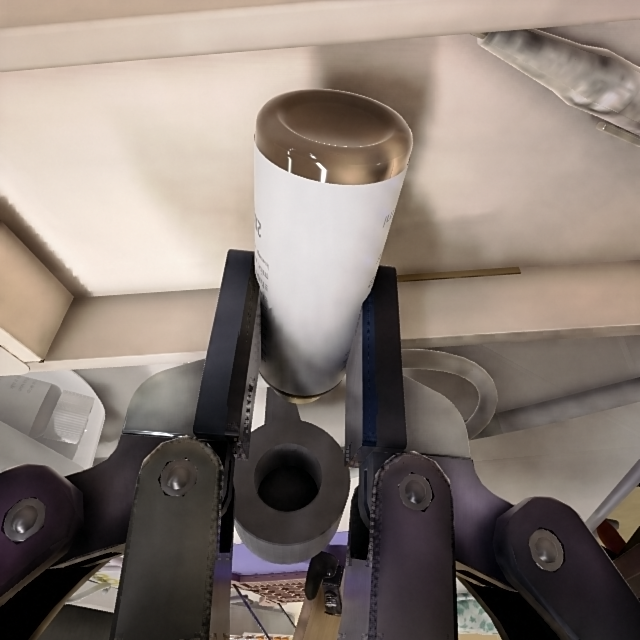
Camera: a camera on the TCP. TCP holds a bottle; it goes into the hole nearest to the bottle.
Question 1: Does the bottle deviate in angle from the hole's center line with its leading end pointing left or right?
left
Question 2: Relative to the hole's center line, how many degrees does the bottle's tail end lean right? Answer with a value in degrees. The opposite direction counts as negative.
3
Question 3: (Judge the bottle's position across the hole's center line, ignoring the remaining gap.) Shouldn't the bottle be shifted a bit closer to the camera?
Yes
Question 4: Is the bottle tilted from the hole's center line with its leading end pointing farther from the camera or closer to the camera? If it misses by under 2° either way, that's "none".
none
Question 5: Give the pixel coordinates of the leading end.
(299, 377)
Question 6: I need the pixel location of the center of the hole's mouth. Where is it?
(288, 475)
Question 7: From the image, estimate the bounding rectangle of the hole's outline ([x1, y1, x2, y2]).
[253, 443, 322, 511]
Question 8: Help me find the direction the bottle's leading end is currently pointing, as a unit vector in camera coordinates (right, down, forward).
[-0.11, 0.65, 0.75]
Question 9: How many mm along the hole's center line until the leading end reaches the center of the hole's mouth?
61.7 mm
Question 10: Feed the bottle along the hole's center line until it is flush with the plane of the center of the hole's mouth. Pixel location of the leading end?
(295, 466)
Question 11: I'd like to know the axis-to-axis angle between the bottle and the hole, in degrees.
3
